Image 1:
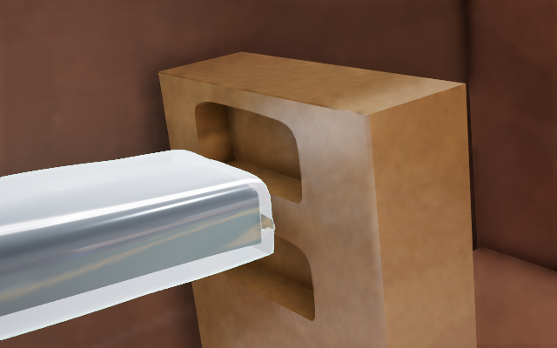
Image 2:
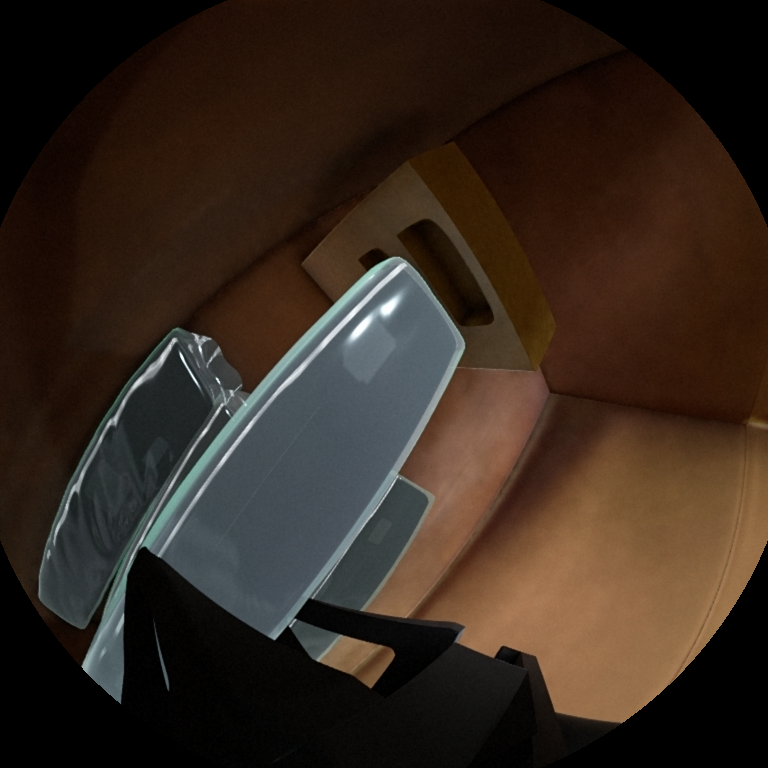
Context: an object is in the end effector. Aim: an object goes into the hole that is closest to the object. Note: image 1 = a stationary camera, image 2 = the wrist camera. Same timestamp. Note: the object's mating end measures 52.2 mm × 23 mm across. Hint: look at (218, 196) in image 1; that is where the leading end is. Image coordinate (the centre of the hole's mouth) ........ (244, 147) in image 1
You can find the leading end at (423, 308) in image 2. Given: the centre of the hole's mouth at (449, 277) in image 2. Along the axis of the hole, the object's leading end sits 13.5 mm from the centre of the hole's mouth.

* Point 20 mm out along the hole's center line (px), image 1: (185, 166)
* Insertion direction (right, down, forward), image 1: [0.80, -0.27, 0.54]
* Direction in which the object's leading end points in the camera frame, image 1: [0.79, -0.21, 0.58]
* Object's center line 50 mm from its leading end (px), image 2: (351, 400)
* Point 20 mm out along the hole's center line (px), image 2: (423, 305)
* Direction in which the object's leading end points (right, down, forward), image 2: [0.56, -0.75, 0.35]
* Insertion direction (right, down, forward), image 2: [0.61, -0.73, 0.31]
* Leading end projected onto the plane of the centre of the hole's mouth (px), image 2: (439, 290)
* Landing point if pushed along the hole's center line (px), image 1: (257, 182)
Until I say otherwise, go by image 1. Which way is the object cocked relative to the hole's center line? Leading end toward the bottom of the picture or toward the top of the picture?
Down
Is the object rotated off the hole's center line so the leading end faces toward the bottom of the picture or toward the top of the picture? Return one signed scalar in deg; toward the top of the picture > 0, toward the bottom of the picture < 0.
-3
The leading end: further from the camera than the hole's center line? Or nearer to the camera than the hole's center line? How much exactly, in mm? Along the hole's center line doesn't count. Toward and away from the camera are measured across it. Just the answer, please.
Nearer, 0.9 mm
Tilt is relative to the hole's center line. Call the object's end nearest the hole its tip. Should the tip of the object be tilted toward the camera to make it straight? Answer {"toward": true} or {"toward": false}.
{"toward": true}
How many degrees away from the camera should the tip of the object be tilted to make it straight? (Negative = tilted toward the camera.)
-3°
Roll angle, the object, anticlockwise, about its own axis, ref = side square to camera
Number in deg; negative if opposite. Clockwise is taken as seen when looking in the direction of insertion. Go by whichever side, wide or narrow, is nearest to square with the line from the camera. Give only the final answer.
-21
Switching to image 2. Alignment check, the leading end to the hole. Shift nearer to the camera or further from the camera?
Nearer
